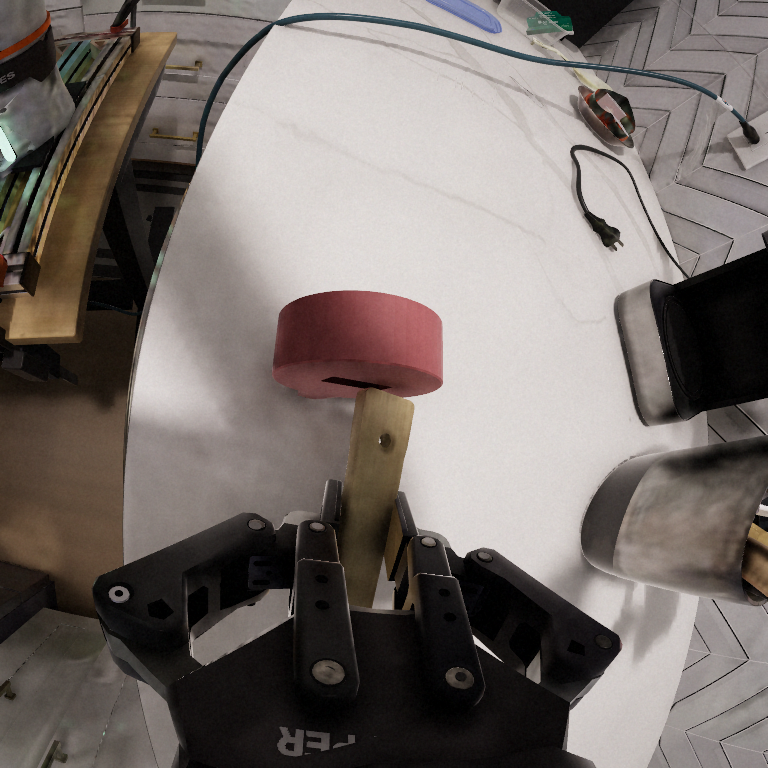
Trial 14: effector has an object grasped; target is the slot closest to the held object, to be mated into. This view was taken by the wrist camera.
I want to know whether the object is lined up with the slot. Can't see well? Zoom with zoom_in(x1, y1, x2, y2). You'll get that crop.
zoom_in(240, 330, 480, 570)
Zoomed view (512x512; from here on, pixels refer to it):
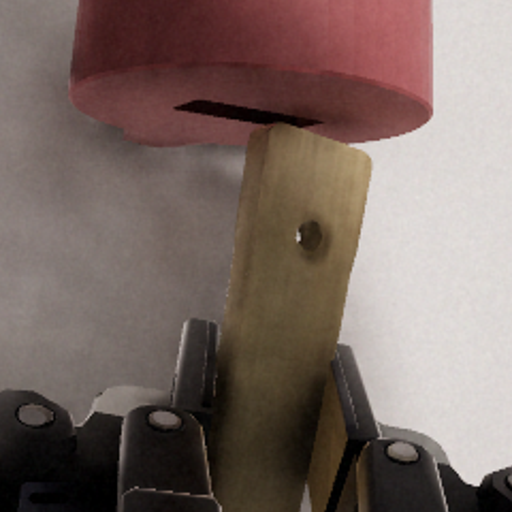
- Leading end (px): x=314, y=137
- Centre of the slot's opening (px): x=250, y=115
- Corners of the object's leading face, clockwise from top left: x=253, y=123, x=274, y=118, x=373, y=151, x=350, y=155
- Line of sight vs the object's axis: 76°
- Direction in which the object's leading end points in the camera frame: [0.15, -0.95, 0.27]
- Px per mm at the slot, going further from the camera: 1.1
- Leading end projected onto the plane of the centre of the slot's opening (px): x=315, y=120
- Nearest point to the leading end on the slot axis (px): x=249, y=133
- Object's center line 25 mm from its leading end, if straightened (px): x=310, y=268
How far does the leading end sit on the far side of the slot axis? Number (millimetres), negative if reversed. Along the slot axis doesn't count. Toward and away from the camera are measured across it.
2
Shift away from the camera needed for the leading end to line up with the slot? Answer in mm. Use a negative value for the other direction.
-2
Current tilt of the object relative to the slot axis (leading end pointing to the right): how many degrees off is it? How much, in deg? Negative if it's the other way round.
7
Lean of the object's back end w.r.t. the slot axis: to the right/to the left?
Left
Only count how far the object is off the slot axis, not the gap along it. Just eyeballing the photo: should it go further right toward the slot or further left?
It should go further left.
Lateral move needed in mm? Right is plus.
-13 mm
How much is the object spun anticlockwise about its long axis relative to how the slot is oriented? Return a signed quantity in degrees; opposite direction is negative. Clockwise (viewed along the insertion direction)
0
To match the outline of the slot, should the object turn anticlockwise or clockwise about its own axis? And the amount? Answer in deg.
0°
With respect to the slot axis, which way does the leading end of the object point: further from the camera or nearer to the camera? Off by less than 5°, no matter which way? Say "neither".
neither
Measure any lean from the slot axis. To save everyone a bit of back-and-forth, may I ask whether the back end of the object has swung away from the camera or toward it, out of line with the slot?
Toward
